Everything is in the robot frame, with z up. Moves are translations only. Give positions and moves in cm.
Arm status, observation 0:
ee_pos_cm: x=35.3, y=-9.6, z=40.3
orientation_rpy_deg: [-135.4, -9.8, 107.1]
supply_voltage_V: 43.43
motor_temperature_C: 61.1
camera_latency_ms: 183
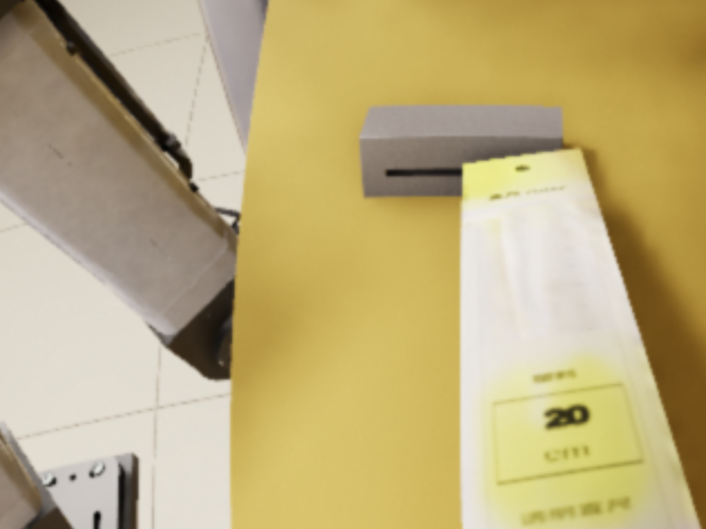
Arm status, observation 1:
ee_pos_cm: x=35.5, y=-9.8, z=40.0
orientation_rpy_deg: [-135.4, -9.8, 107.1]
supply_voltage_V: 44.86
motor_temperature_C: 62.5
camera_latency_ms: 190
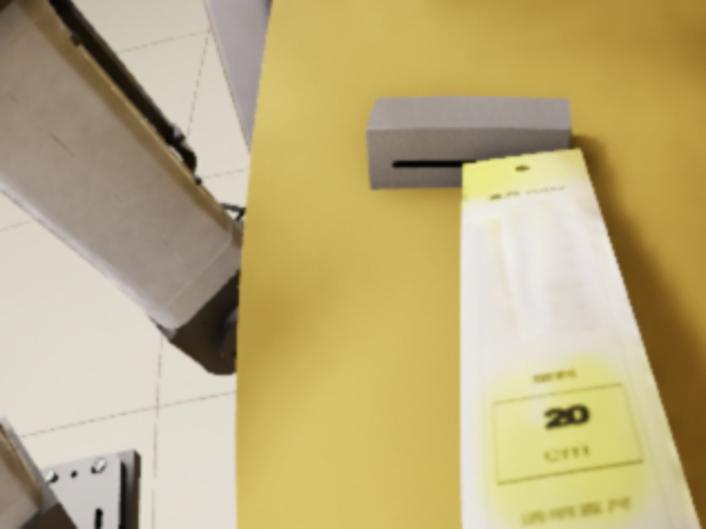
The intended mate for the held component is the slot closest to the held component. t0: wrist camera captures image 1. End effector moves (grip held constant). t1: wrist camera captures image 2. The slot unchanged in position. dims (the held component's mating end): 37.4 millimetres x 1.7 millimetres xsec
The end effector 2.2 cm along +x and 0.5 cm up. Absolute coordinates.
x=37.7, y=-9.8, z=40.5

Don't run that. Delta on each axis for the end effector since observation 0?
x=0.2, y=-0.2, z=-0.3

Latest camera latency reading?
190 ms
